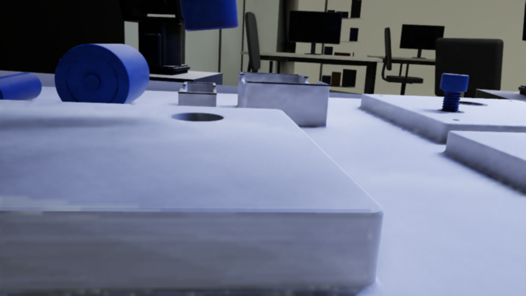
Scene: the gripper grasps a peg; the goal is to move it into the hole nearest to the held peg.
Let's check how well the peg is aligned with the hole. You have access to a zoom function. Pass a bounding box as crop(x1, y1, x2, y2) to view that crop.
crop(120, 0, 320, 200)
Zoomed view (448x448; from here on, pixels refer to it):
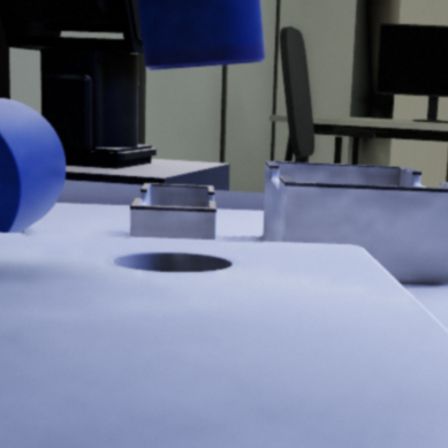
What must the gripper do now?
Swing the peg's top 7 degrees right, pivoting on its bottom. Move the peg 4 mm left and 4 mm away from the camera. Then slide it straight in.
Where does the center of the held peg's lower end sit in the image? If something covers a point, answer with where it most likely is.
[205, 66]
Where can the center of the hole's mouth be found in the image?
[172, 261]
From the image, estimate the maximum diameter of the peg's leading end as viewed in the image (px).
120
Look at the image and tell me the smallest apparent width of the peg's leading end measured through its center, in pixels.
2
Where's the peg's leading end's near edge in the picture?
[207, 66]
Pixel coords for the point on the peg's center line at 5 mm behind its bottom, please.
[202, 27]
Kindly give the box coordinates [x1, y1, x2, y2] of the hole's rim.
[113, 252, 231, 271]
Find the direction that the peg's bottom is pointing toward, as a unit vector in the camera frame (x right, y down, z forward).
[0.07, 0.96, 0.26]
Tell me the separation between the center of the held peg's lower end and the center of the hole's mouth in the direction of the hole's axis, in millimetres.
27
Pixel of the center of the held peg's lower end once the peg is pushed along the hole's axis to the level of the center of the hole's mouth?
[201, 266]
